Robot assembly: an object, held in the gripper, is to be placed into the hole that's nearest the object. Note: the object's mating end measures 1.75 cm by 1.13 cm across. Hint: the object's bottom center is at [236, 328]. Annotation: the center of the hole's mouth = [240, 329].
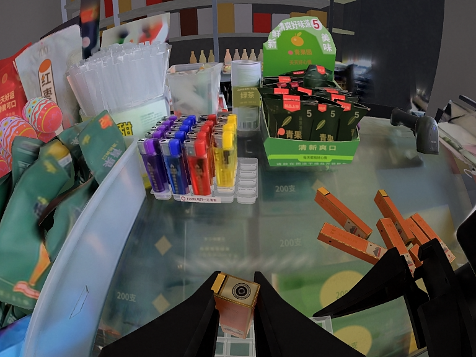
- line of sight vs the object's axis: 12 deg
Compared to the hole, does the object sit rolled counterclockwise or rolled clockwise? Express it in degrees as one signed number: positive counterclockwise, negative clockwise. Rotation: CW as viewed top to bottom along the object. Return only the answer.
-19
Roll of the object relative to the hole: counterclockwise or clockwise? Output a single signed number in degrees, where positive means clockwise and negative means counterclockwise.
19
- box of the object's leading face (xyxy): [222, 318, 250, 339]
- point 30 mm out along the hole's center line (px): [239, 319]
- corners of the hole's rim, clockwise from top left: [227, 321], [252, 321], [253, 337], [227, 337]
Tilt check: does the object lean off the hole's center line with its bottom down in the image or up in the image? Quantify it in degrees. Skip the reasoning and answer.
up, 1 deg
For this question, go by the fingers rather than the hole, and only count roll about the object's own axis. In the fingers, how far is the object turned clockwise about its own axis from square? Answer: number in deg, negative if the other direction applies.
19
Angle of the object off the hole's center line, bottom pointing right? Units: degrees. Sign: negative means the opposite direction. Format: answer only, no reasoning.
-1
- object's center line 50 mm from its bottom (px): [236, 310]
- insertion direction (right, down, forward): [0.02, 0.79, 0.61]
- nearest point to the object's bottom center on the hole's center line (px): [240, 329]
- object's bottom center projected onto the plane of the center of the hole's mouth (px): [236, 329]
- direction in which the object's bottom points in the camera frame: [0.00, 0.78, 0.63]
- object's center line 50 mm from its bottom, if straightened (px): [234, 308]
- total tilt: 2 deg
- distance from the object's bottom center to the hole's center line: 2.6 mm
